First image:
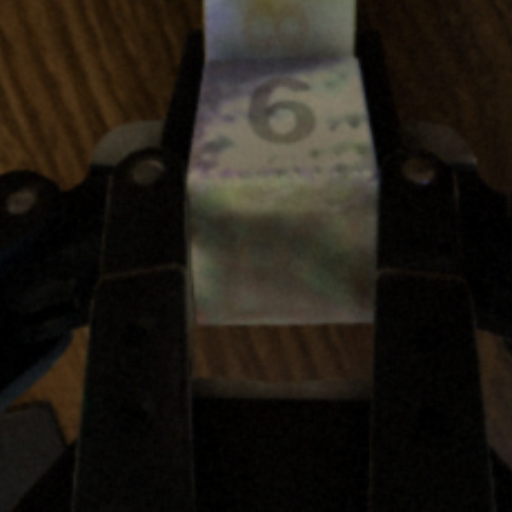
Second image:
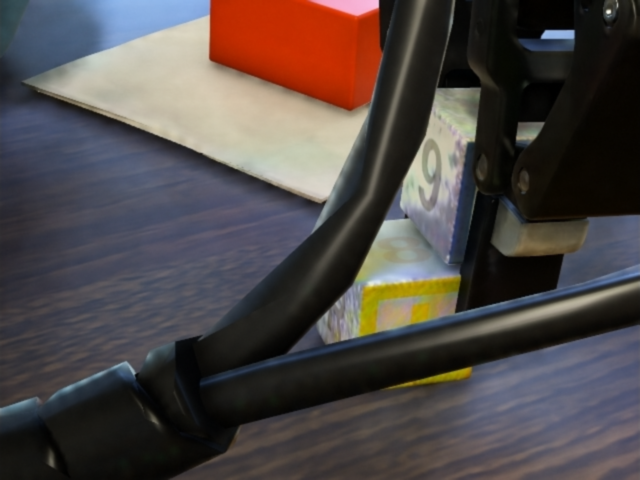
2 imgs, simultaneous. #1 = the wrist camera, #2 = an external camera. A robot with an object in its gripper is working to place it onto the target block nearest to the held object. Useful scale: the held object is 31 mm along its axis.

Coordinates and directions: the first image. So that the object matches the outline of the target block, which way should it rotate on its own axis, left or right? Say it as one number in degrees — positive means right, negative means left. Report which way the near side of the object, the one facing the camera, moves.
+1
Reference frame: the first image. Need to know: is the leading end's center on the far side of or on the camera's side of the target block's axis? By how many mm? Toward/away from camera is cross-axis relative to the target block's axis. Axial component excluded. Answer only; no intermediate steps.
far side, 19.3 mm
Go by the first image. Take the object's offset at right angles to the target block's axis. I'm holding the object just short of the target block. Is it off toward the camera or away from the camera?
It's off away from the camera.
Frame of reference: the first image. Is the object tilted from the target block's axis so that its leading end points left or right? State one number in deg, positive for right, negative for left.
0
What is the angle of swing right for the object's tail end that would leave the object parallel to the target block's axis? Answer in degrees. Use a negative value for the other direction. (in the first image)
0
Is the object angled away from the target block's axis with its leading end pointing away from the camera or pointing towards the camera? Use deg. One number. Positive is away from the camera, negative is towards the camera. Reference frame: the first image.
-4
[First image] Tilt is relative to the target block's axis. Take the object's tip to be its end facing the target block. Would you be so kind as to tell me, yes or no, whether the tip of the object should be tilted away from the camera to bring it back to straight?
Yes
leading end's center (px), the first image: [282, 120]
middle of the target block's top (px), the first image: [279, 27]
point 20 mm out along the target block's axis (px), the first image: [280, 88]
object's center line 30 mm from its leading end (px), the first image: [283, 252]
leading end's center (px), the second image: [479, 233]
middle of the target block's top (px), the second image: [402, 248]
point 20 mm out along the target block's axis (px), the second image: [409, 169]
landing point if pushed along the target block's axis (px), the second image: [479, 239]
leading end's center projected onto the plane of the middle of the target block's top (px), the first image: [282, 115]
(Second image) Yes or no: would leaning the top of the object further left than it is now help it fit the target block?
yes
